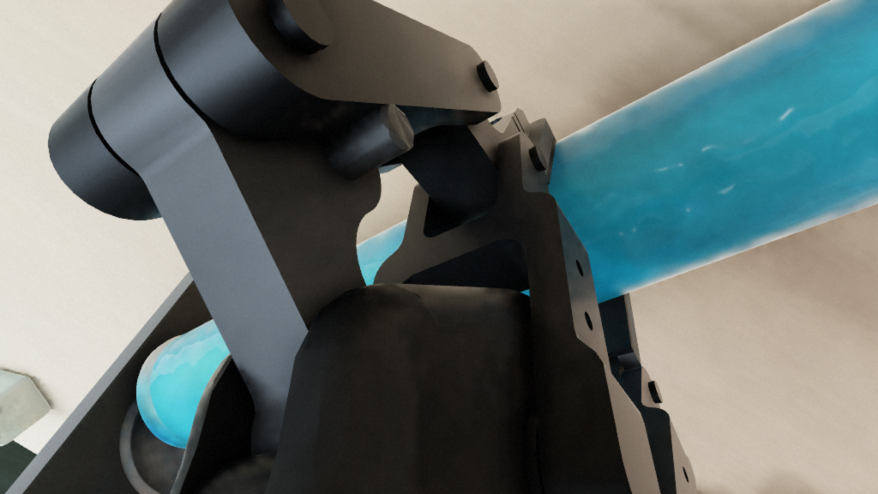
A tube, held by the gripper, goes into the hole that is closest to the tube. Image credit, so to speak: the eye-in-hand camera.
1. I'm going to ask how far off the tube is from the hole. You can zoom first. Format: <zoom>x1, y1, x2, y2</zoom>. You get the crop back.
<zoom>10, 180, 290, 460</zoom>
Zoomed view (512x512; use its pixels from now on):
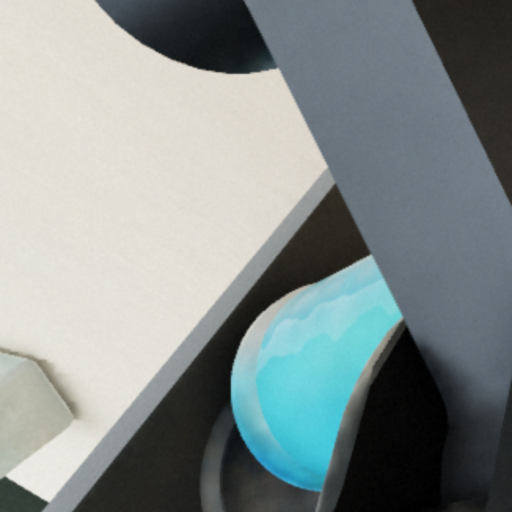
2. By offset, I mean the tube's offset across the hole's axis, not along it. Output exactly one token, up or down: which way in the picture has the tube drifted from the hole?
up
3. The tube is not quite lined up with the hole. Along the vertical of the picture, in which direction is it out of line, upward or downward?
Upward
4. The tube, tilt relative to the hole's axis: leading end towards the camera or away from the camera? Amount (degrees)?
7° towards
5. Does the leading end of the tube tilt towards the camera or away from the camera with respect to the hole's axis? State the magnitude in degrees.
7° towards
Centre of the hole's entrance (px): (338, 462)
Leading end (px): (332, 385)
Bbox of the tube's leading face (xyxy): [226, 288, 418, 492]
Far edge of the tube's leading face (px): (413, 358)
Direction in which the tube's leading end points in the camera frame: [-0.83, 0.40, 0.39]
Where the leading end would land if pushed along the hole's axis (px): (322, 390)
